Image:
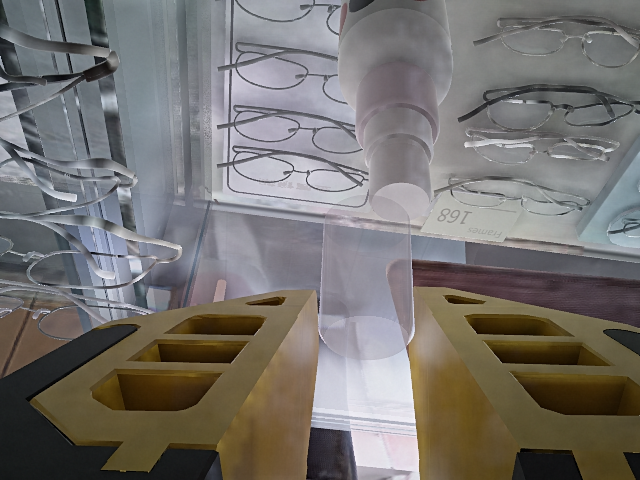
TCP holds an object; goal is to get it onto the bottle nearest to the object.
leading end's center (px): (366, 225)
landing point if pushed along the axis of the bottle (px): (367, 194)
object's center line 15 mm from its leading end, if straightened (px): (366, 289)
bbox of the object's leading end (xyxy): [323, 194, 409, 252]
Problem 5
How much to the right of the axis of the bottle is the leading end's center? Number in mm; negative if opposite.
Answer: -7
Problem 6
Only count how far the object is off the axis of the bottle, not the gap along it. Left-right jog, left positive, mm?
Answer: -7 mm
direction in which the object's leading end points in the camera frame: [0.05, -0.76, 0.65]
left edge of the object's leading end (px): (324, 225)
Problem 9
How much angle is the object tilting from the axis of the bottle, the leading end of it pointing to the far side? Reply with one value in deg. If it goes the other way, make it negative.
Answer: +1
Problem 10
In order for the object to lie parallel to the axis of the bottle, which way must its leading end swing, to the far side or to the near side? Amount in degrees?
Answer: 1 degree to the near side
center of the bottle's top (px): (400, 203)
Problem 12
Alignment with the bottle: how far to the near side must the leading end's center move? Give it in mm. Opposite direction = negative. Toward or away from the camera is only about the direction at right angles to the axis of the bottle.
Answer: -3
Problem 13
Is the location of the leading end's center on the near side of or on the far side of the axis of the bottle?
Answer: near side
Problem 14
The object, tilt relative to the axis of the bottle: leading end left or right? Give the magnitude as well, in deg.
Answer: 0 degrees
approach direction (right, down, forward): [0.05, -0.77, 0.64]
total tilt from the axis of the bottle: 1 degree
